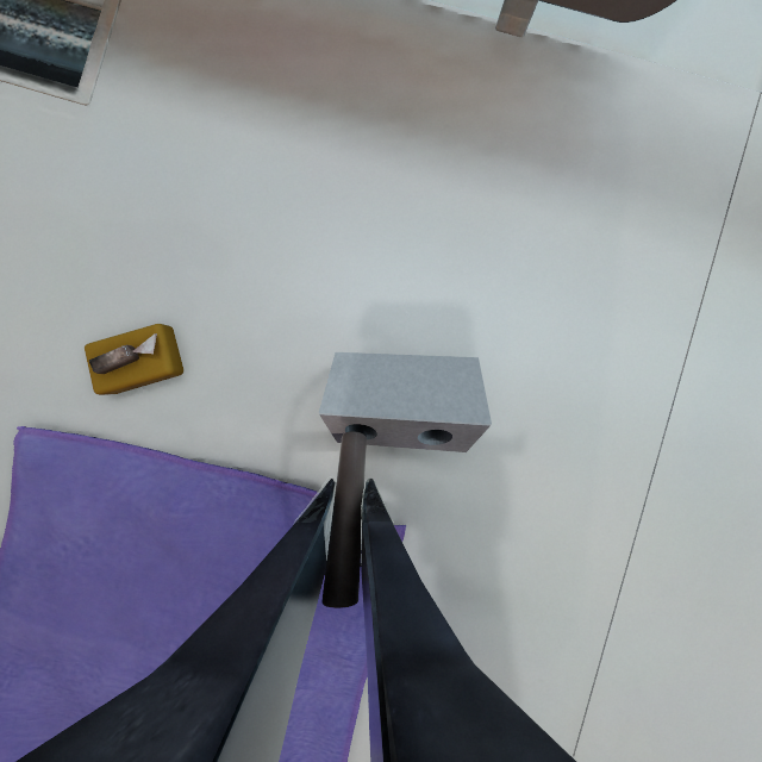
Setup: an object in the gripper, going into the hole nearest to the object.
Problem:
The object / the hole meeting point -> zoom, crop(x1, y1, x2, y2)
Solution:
crop(240, 370, 430, 560)
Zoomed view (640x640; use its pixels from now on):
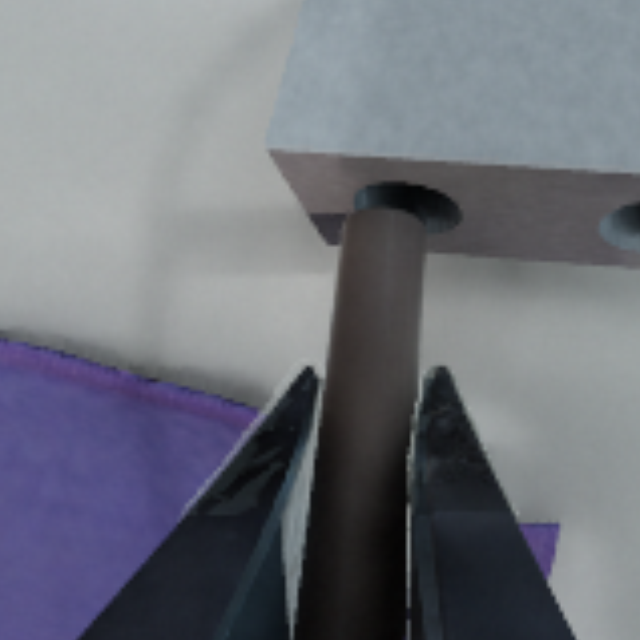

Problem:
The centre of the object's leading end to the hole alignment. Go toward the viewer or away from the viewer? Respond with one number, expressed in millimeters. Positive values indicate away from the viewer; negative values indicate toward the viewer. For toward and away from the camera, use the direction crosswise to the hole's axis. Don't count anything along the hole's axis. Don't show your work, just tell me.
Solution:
-6.0

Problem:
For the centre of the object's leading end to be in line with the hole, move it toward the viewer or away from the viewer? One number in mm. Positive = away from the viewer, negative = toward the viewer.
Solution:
-6.0

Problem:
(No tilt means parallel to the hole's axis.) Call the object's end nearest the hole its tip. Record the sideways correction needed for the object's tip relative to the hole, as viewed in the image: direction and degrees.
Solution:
Right, 4.5°

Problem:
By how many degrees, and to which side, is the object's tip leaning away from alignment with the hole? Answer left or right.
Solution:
4.5 degrees, left

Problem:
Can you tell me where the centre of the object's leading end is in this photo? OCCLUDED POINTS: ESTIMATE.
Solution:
[384, 227]

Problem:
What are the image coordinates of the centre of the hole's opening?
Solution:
[407, 210]

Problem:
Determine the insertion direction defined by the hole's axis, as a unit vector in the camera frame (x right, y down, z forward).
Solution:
[0.09, -0.82, 0.56]

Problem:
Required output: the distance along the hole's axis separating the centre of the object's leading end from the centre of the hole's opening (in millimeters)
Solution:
0.8

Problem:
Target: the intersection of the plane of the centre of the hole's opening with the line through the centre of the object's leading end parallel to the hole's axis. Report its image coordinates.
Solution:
[385, 222]

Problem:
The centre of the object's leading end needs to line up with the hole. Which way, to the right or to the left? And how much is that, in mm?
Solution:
2.8 mm right

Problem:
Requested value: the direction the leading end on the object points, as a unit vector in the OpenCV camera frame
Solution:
[0.01, -0.81, 0.59]

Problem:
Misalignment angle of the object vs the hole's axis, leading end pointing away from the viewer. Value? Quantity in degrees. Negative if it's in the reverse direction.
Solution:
2.9
